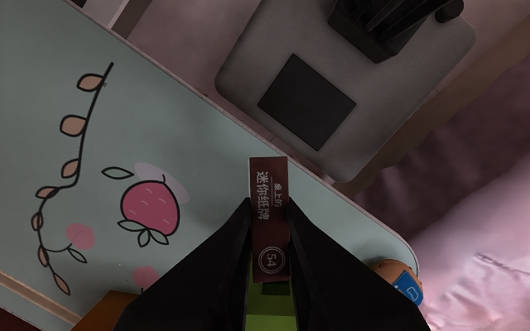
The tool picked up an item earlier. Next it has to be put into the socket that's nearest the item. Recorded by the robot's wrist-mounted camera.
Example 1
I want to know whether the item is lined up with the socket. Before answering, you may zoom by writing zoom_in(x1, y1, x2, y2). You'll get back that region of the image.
zoom_in(100, 31, 400, 331)
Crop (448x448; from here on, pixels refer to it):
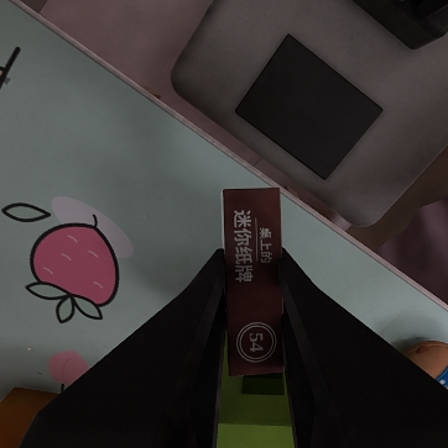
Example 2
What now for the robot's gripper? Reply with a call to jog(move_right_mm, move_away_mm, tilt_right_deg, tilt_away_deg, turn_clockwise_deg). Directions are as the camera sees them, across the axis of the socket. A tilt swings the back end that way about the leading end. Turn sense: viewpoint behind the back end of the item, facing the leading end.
jog(3.6, 27.2, -1, -14, 11)
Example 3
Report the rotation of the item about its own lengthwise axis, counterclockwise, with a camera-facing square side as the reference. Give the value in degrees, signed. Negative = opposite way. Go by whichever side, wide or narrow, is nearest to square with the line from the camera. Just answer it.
6
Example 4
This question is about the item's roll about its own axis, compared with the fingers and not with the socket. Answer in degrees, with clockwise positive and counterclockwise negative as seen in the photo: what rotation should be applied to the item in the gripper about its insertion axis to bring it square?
+7°
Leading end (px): (250, 345)
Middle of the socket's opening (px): (259, 356)
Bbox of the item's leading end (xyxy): [224, 323, 286, 377]
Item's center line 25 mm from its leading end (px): (248, 282)
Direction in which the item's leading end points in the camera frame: [0.03, 1.00, 0.01]
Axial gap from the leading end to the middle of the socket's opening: 28.4 mm
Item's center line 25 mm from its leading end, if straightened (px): (247, 288)
